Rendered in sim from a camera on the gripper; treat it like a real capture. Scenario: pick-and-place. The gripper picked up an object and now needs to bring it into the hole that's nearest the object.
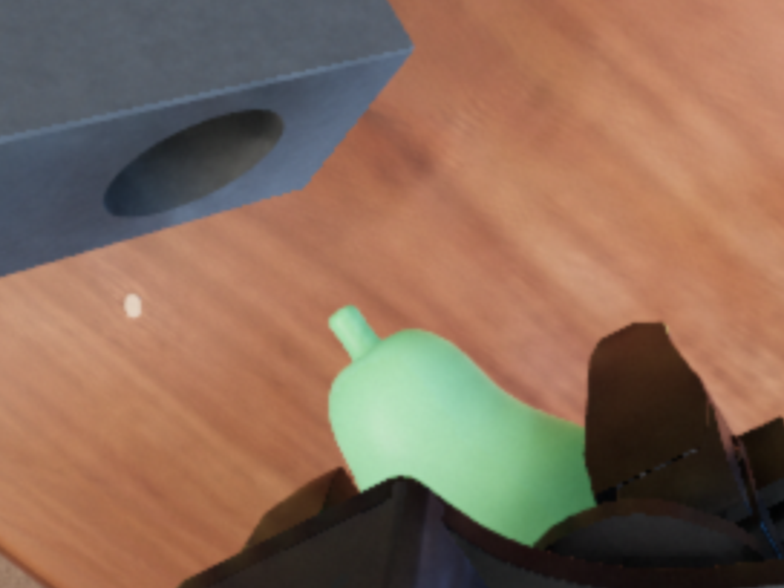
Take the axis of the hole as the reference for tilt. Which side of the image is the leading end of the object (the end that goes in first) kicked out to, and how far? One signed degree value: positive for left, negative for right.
6°
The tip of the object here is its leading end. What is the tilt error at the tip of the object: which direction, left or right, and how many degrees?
Left, 6°
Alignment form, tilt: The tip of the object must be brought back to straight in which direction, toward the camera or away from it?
The tip must be brought back 5° away from the camera.
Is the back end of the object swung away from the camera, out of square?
Yes
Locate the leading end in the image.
(339, 311)
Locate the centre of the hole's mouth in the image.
(195, 165)
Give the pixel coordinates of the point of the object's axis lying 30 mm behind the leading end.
(467, 491)
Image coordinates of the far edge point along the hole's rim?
(213, 192)
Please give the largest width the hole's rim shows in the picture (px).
199 px
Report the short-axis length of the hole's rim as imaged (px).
70 px
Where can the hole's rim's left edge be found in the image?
(106, 210)
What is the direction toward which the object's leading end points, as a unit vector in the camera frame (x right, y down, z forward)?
[-0.58, -0.81, 0.03]
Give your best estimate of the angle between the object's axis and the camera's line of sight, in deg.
84°
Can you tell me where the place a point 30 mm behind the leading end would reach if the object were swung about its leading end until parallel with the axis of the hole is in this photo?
(447, 505)
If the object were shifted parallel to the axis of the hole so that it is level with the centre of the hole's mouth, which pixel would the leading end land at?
(241, 136)
